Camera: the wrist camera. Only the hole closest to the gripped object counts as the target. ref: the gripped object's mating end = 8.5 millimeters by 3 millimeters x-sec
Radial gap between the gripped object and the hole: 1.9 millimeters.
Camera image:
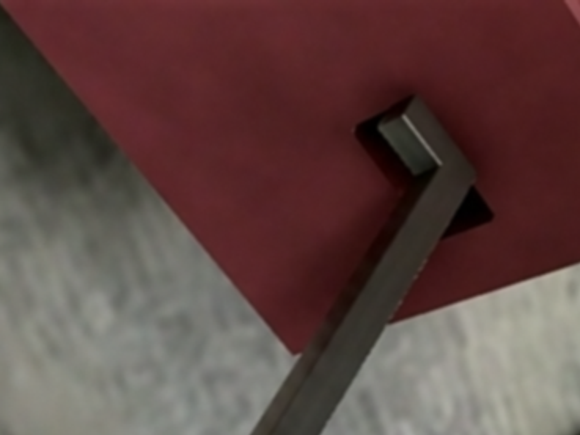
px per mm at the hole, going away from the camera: 9.2
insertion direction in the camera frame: [0.48, -0.75, 0.46]
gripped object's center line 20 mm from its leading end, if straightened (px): (325, 307)
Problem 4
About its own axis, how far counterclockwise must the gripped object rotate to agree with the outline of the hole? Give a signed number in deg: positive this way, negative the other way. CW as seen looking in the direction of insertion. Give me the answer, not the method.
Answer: -1
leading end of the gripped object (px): (435, 139)
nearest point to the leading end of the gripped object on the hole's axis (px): (420, 177)
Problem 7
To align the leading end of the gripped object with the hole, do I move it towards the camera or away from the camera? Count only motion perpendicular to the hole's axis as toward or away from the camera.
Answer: away
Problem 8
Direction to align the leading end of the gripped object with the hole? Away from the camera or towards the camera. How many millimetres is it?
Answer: 4.2 mm away
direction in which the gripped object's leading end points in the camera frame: [0.48, -0.75, 0.45]
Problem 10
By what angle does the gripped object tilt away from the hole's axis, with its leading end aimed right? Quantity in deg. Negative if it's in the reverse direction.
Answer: -1
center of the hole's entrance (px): (423, 173)
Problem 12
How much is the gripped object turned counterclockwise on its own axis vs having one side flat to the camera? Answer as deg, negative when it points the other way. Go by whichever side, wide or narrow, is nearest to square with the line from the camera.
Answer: -26
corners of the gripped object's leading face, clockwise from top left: (390, 104), (417, 90), (481, 173), (452, 186)
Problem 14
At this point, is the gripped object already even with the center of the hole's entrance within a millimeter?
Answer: yes
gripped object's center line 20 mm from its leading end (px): (327, 309)
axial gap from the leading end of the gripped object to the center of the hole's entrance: 0.4 mm
